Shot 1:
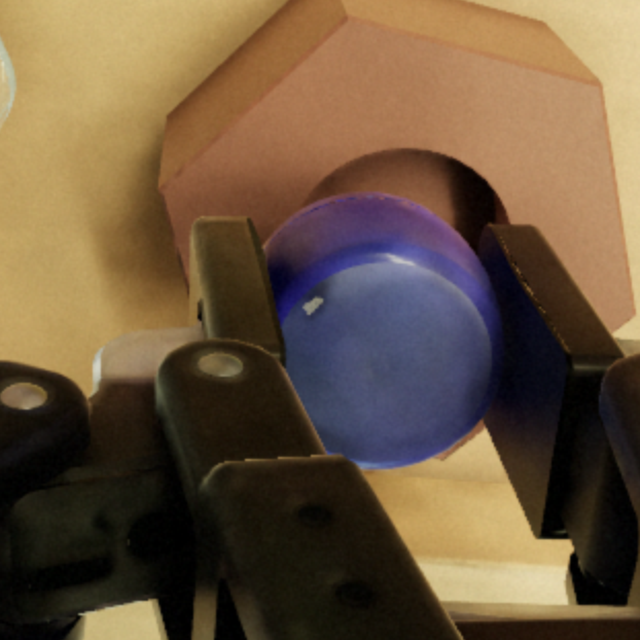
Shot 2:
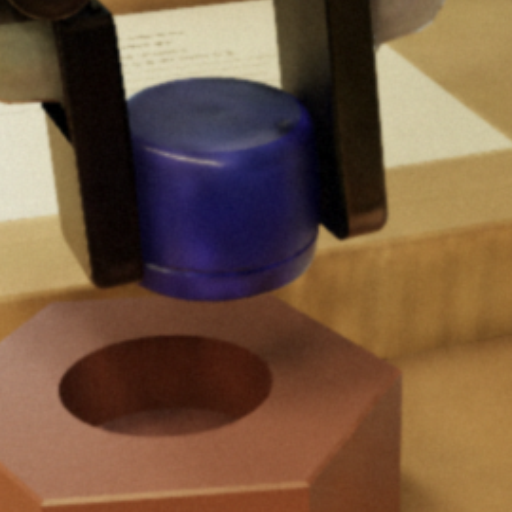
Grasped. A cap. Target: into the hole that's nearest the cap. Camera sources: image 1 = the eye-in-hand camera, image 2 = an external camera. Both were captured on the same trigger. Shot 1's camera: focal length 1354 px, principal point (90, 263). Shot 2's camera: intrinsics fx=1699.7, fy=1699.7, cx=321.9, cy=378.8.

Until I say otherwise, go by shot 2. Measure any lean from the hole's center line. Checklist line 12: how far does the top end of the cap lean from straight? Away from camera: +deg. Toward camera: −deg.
-5°
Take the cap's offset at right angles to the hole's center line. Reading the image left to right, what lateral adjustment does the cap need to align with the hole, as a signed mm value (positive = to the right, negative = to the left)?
-8 mm
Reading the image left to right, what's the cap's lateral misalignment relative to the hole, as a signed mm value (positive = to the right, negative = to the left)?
+8 mm
